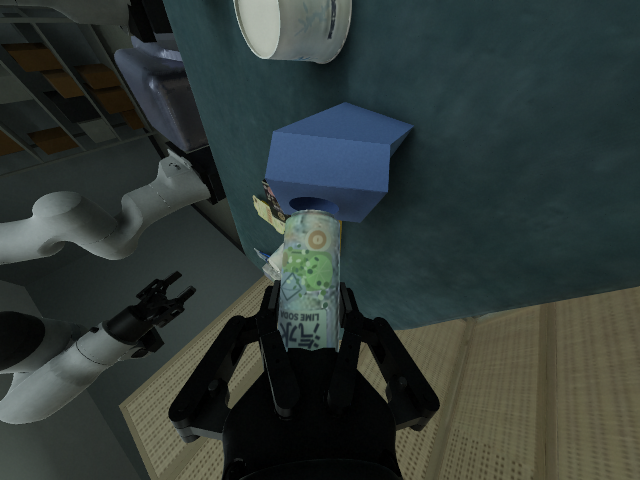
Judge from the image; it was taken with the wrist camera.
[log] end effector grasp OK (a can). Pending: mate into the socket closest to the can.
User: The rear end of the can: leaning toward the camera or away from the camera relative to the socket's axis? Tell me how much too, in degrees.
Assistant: 2° toward

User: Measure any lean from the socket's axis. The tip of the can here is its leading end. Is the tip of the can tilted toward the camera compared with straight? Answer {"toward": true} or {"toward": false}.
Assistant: {"toward": false}

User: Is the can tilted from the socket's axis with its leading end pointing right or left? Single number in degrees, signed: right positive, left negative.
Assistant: -4

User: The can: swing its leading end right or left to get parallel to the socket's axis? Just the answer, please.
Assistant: Right

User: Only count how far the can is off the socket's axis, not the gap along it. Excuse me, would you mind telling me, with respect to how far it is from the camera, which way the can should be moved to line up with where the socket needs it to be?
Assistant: Farther from the camera

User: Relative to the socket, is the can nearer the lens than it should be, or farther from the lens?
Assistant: Nearer

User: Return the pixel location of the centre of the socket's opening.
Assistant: (314, 207)

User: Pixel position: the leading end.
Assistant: (313, 216)

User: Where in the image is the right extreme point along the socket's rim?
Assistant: (338, 210)

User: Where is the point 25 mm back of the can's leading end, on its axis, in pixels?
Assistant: (312, 240)

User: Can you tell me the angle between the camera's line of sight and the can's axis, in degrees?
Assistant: 71

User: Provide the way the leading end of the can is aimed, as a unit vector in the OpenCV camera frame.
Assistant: [0.03, -0.98, 0.21]

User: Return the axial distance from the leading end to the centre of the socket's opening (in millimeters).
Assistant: 16

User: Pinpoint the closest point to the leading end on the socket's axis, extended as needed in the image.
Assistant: (312, 221)

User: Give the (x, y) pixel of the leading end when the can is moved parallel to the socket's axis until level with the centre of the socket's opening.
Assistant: (315, 201)
